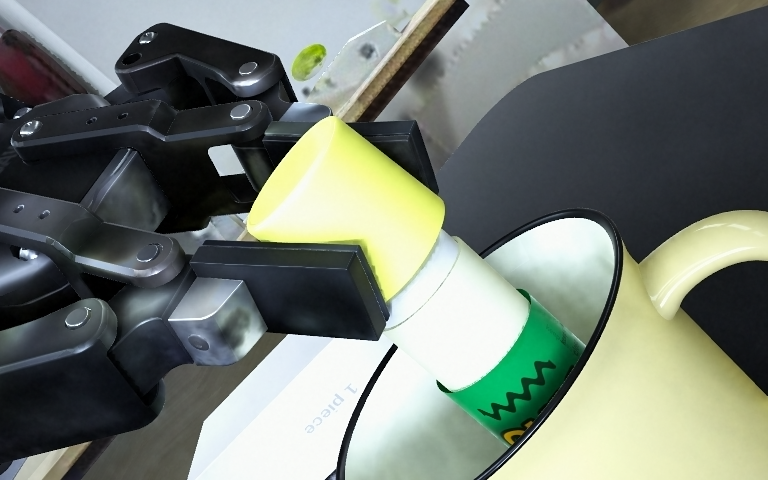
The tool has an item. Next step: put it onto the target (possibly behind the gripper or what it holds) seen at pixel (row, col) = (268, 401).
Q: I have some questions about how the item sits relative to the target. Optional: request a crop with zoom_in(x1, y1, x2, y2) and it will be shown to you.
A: zoom_in(230, 100, 510, 380)
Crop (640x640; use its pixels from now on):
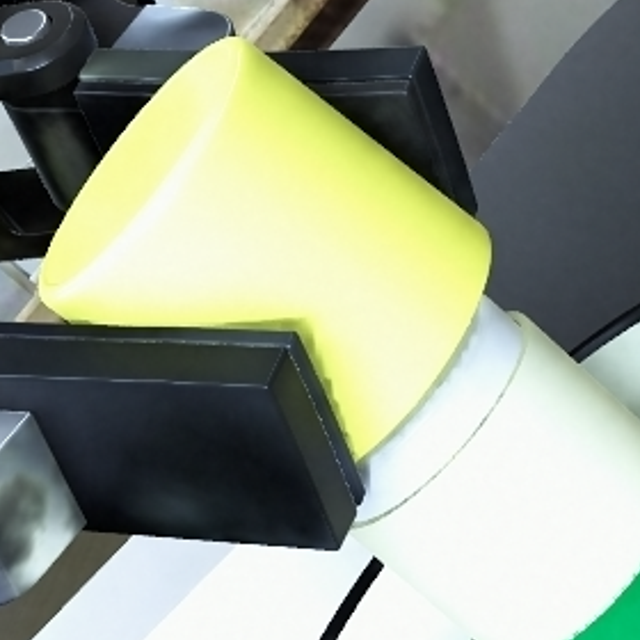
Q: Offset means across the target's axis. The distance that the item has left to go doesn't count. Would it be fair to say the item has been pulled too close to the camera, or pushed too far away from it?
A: pulled
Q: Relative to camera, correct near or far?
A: Far
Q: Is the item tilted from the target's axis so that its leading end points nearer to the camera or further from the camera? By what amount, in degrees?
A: Further, 5 degrees
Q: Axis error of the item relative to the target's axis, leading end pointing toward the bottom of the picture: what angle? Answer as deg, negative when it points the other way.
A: -4
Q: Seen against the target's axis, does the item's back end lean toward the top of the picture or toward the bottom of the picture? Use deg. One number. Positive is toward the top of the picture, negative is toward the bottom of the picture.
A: -4
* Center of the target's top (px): (391, 385)
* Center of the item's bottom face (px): (383, 351)
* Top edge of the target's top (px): (477, 287)
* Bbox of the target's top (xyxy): [304, 286, 482, 487]
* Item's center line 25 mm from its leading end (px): (176, 195)
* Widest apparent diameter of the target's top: 258 px
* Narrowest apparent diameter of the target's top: 73 px
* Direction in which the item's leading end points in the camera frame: [0.75, 0.57, 0.32]
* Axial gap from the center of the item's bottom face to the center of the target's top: 3.3 mm
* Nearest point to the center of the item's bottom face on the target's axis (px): (366, 363)
